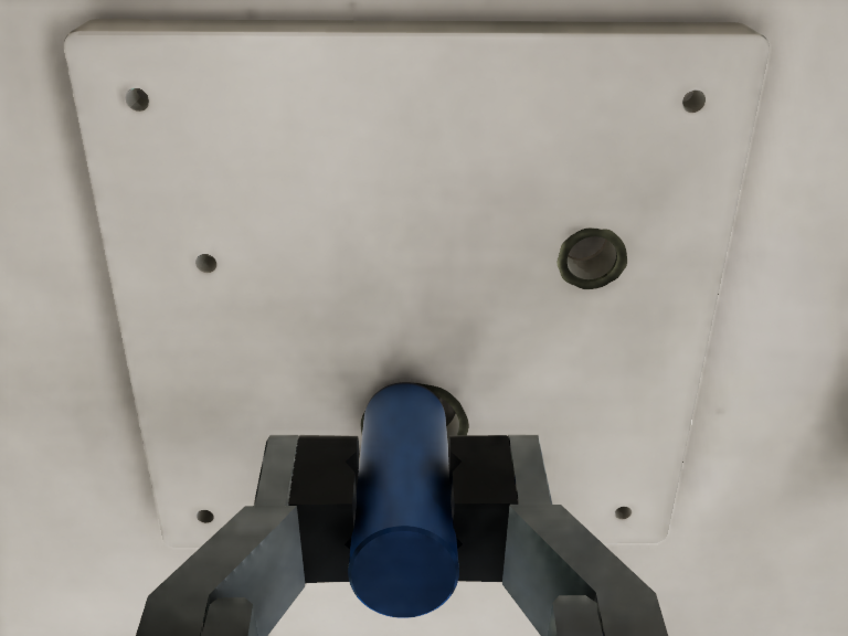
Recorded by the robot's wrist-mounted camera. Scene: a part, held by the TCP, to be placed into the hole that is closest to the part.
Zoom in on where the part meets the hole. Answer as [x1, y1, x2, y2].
[200, 240, 590, 630]
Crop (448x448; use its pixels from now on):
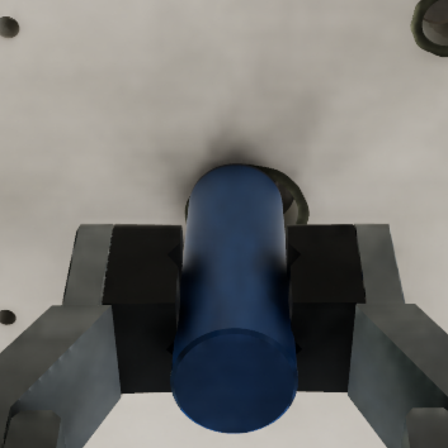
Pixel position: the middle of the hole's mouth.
(247,215)
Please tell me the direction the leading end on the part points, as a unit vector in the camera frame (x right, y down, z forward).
[-0.02, -0.35, 0.94]
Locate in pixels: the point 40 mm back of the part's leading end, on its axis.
(234,342)
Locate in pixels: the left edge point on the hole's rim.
(195,216)
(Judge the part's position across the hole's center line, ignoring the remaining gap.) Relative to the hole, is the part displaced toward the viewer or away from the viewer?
Toward the viewer
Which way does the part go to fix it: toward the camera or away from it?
Away from the camera, 4 mm.
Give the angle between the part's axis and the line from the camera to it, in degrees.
27.2°
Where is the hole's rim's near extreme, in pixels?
(246,173)
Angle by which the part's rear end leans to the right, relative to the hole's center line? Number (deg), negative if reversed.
-0.1
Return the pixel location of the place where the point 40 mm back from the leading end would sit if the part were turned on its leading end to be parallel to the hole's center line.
(236,382)
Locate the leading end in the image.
(235,204)
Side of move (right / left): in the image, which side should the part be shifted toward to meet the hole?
Right
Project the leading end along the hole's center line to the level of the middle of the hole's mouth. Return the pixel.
(235,198)
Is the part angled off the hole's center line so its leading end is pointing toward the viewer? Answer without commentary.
No
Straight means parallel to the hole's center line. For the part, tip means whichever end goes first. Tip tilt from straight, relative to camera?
9.9° away from the camera.
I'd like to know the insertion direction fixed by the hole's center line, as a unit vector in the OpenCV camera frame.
[-0.02, -0.51, 0.86]
